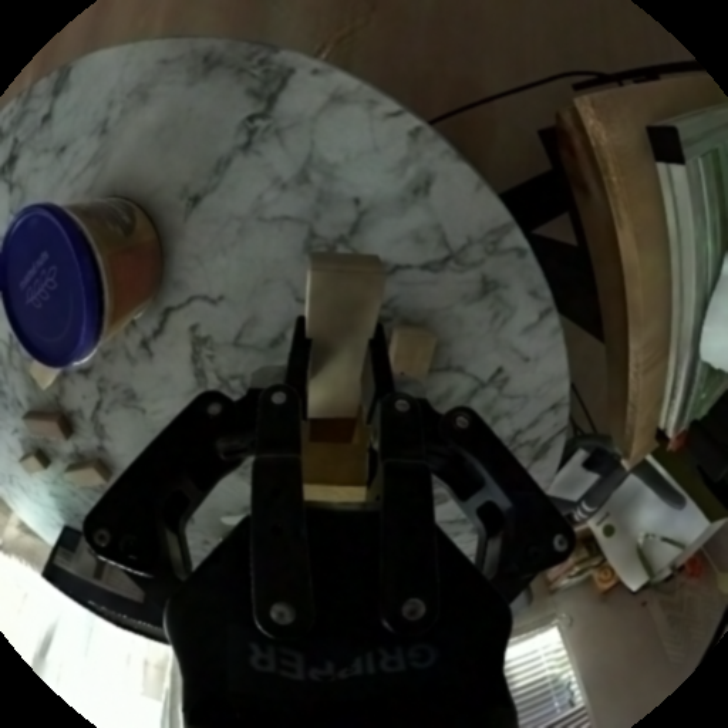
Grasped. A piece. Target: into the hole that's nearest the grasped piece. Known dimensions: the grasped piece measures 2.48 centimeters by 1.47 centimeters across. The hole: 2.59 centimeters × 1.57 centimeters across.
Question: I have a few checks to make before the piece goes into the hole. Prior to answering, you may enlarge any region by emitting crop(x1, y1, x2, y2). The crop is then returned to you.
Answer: crop(180, 220, 420, 460)
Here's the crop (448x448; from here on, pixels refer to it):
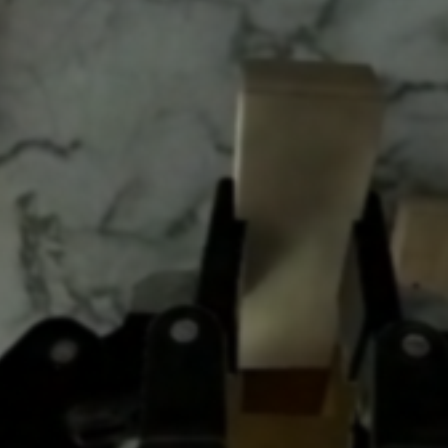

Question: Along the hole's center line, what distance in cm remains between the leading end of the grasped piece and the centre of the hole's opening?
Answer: 1.48 cm

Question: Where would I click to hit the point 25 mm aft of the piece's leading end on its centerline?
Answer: (286, 278)

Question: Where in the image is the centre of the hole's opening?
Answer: (287, 390)

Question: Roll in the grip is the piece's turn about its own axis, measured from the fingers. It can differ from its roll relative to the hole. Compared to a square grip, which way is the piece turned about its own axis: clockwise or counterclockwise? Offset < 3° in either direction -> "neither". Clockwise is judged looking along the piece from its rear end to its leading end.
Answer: Counterclockwise

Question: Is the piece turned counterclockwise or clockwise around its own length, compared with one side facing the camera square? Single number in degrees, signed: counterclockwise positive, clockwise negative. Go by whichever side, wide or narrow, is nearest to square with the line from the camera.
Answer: 10.0

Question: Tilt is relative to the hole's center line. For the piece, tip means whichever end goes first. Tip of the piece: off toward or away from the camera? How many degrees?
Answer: Toward, 2.5°

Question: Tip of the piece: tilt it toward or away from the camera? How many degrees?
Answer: Away, 2.5°

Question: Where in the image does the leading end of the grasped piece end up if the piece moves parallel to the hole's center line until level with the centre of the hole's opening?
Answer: (274, 377)

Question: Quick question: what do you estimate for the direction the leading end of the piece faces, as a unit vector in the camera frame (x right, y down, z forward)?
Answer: [-0.15, 0.72, 0.68]

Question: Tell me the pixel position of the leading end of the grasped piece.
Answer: (278, 346)

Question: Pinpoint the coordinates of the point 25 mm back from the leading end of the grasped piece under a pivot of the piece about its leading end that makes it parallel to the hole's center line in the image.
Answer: (287, 282)

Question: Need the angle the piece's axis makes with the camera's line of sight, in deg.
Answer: 38.7

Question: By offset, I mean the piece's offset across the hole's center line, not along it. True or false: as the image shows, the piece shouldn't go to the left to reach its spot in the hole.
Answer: True

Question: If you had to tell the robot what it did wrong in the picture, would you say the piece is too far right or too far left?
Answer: I'd say it's too far left.

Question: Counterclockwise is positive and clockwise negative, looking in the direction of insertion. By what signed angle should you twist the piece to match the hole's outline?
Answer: -5.8°

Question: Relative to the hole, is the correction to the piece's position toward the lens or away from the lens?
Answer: Toward the lens

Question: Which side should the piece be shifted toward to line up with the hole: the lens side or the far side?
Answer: the lens side
